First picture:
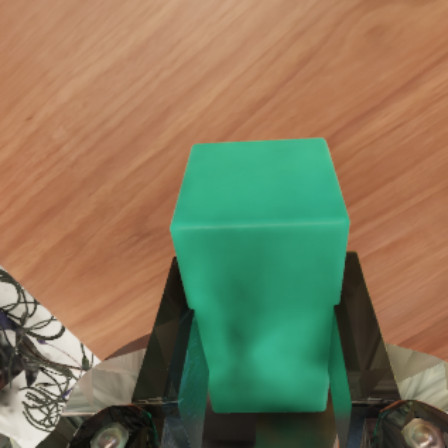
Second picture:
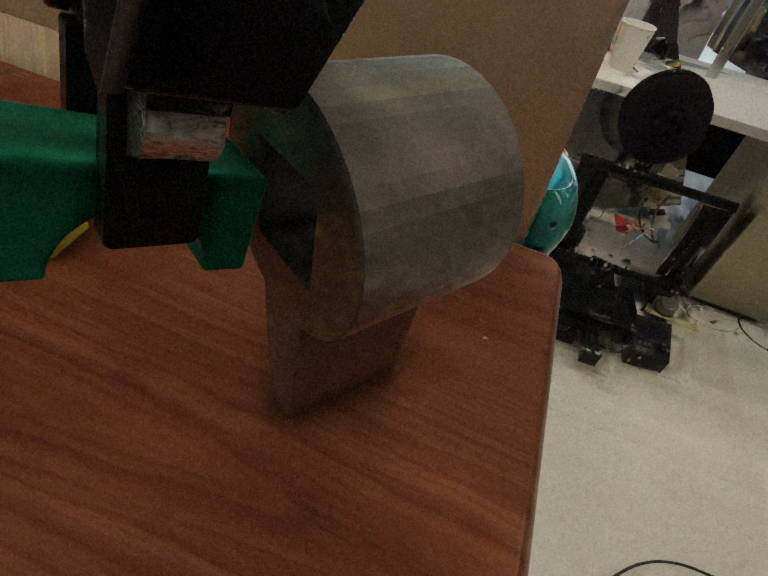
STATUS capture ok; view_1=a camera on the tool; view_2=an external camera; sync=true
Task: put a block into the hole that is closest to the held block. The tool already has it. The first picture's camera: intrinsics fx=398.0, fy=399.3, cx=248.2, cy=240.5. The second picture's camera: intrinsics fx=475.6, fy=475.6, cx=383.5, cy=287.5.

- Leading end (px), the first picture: (267, 362)
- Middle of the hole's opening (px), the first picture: (199, 396)
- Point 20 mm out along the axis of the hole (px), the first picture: (192, 336)
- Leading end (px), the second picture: (234, 201)
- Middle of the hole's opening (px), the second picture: (284, 214)
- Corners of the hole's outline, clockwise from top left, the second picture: (258, 131), (318, 193), (309, 293), (259, 229)
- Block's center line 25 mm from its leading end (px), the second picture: (145, 196)
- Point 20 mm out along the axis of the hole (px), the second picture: (213, 231)
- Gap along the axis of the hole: 6.4 mm
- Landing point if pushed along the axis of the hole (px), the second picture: (254, 197)
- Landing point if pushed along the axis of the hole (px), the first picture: (268, 380)
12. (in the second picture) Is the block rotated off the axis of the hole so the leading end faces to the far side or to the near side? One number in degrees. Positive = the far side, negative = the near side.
+10.1
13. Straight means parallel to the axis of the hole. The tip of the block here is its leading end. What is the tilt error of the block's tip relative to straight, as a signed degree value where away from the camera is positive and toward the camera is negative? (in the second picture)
+10.1°
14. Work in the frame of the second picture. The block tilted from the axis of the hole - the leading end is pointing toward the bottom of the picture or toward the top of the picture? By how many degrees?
Down, 13.4°
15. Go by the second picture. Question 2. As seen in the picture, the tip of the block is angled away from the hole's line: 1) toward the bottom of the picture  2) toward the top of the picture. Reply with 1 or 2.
1
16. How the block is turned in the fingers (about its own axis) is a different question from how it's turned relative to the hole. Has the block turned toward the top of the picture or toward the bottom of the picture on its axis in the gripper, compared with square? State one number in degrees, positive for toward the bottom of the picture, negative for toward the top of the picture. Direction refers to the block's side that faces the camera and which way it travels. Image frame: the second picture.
-0.6
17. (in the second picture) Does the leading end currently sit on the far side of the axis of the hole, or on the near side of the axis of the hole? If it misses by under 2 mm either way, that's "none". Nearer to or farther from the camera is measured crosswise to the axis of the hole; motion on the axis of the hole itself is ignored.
Far side
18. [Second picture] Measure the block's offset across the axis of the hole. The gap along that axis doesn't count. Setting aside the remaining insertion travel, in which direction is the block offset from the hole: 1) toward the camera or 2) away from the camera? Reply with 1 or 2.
2
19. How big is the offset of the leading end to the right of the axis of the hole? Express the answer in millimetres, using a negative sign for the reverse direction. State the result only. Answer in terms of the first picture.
+19.5
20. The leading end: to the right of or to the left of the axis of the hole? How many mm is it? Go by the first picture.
Right, 19.5 mm
